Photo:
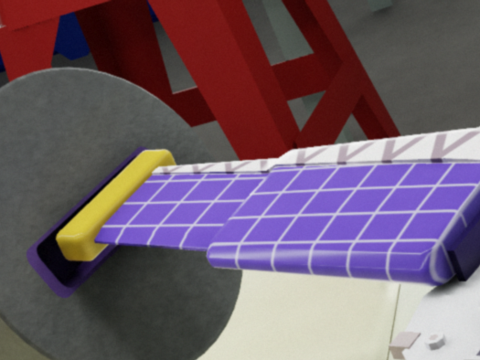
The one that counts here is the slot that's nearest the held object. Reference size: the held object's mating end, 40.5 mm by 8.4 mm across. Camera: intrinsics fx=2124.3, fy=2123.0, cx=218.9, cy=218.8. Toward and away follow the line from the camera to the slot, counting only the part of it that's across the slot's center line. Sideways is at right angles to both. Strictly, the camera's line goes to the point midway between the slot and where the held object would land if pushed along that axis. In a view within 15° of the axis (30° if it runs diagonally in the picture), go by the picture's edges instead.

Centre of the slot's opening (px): (104, 220)
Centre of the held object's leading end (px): (104, 204)
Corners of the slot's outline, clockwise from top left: (32, 250), (138, 152), (172, 191), (68, 291)
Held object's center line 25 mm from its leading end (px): (177, 203)
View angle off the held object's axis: 46°
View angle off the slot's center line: 37°
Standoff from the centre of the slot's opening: 2.6 mm
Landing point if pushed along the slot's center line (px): (99, 207)
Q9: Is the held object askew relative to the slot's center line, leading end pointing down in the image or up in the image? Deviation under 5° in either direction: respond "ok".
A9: Up
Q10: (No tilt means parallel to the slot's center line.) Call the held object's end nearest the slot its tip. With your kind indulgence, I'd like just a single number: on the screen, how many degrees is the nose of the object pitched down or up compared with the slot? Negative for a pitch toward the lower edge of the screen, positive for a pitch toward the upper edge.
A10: +24°
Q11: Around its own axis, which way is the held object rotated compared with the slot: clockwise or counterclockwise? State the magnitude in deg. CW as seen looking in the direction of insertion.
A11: 1° counterclockwise
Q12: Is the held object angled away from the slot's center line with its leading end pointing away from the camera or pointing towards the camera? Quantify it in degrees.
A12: 3° towards
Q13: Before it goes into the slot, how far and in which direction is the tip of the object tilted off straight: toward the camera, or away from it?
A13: 3° toward the camera
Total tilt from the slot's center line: 25°
